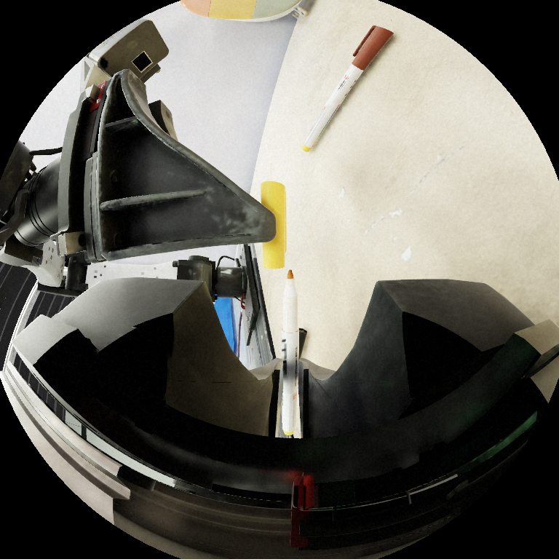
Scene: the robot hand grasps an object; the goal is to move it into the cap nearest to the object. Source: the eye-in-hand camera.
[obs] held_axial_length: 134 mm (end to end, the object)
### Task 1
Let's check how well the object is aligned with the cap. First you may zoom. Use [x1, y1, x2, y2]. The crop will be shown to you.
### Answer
[250, 230, 350, 330]
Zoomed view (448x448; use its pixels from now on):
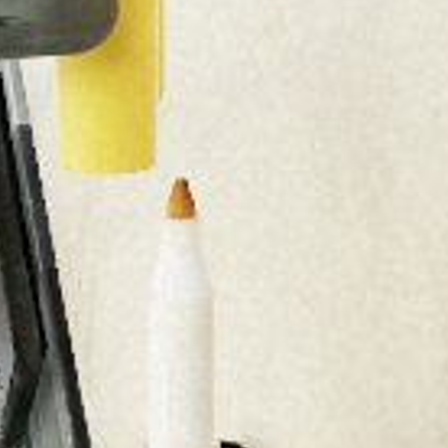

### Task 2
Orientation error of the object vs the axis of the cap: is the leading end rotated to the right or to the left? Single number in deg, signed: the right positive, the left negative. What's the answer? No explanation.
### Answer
-0.2

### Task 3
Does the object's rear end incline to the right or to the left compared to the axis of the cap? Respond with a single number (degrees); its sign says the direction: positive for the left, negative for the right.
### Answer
-0.2
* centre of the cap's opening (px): [108, 165]
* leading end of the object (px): [181, 177]
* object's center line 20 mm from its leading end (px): [181, 342]
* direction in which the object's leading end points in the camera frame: [-0.02, -0.97, -0.24]
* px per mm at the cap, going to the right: 8.9
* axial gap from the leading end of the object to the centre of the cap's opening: 1.8 mm
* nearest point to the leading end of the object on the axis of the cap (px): [109, 181]
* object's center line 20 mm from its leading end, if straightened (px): [181, 341]
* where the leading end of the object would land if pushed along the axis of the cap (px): [181, 161]
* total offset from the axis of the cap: 8.3 mm
